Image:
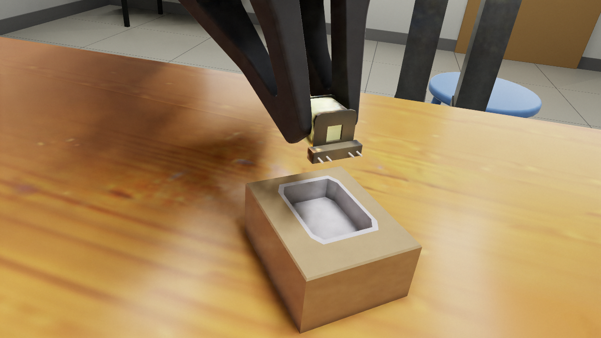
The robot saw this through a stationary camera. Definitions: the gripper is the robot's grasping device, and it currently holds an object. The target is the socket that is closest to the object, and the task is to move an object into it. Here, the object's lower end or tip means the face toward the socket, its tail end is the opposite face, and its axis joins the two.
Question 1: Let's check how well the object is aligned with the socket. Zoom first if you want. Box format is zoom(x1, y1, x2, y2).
zoom(220, 50, 430, 260)
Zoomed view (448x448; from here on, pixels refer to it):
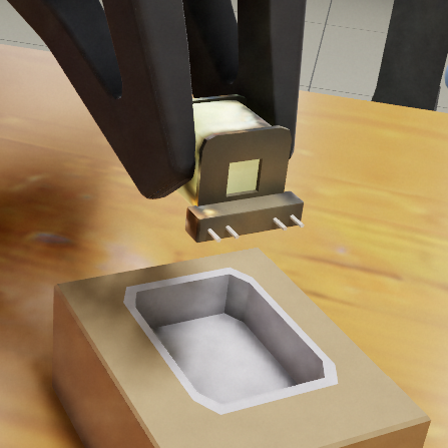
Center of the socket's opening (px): (225, 332)
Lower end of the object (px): (217, 203)
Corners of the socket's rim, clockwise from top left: (125, 293), (239, 271), (335, 374), (208, 407)
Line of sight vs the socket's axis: 54°
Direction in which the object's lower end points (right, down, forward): [-0.07, 0.86, 0.51]

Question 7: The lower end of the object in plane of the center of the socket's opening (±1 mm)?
No

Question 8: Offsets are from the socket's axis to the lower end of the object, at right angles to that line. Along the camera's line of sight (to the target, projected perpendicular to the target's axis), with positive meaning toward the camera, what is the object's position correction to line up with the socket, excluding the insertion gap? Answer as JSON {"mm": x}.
{"mm": 1.0}

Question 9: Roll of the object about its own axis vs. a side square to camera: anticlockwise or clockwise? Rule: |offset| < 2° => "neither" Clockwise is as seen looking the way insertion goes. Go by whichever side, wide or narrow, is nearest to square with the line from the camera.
Anticlockwise

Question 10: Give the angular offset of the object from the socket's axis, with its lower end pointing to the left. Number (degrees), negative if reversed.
-1

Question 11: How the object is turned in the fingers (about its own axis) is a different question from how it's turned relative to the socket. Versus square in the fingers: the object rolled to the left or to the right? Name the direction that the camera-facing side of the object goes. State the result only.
Left

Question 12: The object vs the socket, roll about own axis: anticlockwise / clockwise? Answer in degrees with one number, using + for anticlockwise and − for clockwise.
-1
